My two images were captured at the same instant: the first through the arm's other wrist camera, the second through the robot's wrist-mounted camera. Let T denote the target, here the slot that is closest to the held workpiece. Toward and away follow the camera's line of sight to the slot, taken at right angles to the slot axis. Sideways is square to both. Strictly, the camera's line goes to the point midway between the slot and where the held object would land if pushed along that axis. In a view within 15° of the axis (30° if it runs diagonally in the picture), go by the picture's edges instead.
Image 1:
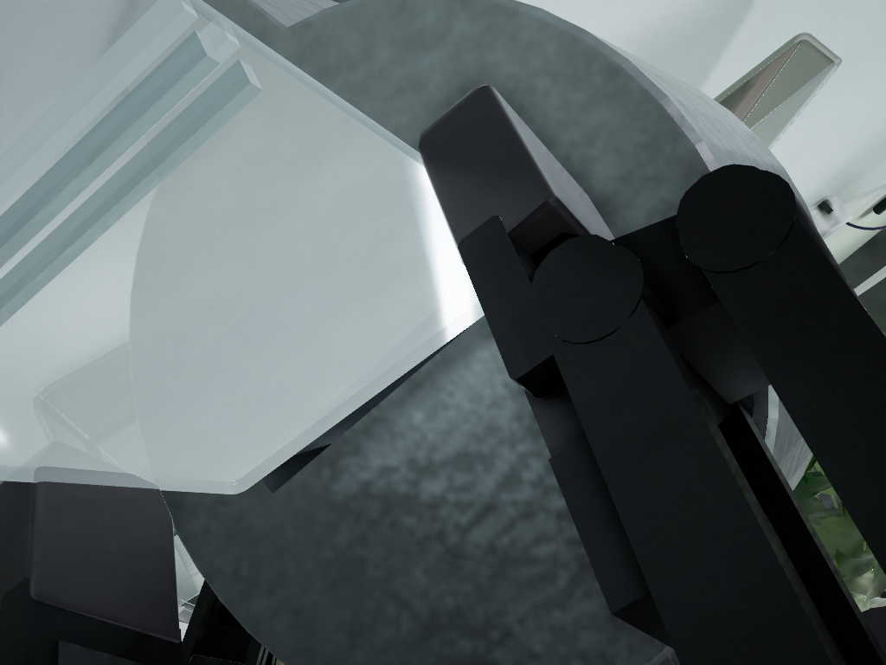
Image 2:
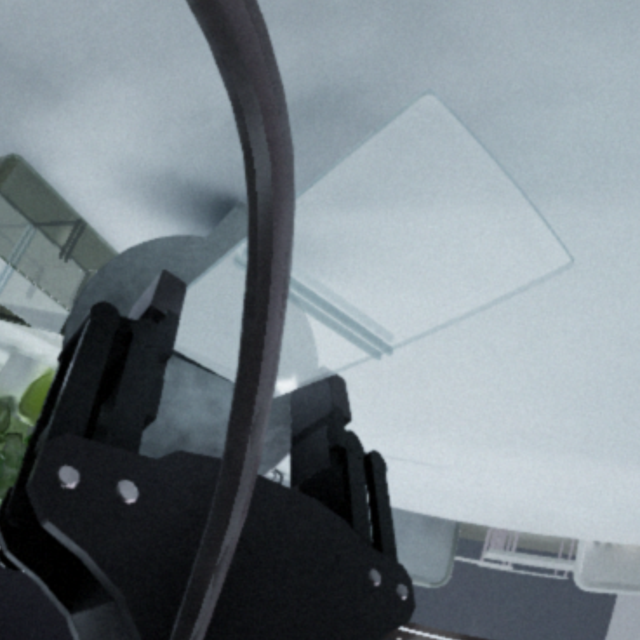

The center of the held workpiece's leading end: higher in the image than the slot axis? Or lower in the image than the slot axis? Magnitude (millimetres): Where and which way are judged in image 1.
Lower, 0.9 mm
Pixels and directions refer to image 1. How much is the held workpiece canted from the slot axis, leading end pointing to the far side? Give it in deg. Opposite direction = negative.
3.7
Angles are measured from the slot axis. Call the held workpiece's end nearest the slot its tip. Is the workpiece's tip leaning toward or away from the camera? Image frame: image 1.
It's leaning away from the camera.
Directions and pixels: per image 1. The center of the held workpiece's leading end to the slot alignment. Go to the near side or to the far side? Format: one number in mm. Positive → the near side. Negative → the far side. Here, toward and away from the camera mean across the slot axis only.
-2.4
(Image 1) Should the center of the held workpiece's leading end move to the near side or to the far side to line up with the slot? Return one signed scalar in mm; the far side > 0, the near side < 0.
2.4
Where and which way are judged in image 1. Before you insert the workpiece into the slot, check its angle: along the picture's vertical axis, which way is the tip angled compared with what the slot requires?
Down
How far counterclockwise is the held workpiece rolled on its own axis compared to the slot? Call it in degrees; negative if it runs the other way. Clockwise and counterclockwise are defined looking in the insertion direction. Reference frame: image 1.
-0.9
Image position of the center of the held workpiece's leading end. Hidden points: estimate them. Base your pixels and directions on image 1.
(387, 379)
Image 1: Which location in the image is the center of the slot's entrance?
(392, 370)
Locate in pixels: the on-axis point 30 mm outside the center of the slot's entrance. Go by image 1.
(230, 408)
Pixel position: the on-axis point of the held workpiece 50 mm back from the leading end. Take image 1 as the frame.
(38, 283)
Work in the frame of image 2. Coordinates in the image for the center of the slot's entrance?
(199, 361)
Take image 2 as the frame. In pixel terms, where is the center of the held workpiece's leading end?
(206, 365)
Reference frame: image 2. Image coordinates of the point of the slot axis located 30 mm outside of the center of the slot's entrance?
(228, 344)
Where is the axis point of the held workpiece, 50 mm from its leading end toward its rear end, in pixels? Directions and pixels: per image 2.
(306, 310)
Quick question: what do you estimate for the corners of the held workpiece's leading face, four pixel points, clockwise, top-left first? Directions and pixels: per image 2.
(142, 326), (266, 395), (265, 400), (140, 330)
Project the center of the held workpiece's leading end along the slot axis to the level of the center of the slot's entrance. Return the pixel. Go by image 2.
(202, 367)
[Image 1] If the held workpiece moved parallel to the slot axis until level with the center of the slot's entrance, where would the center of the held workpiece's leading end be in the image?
(409, 373)
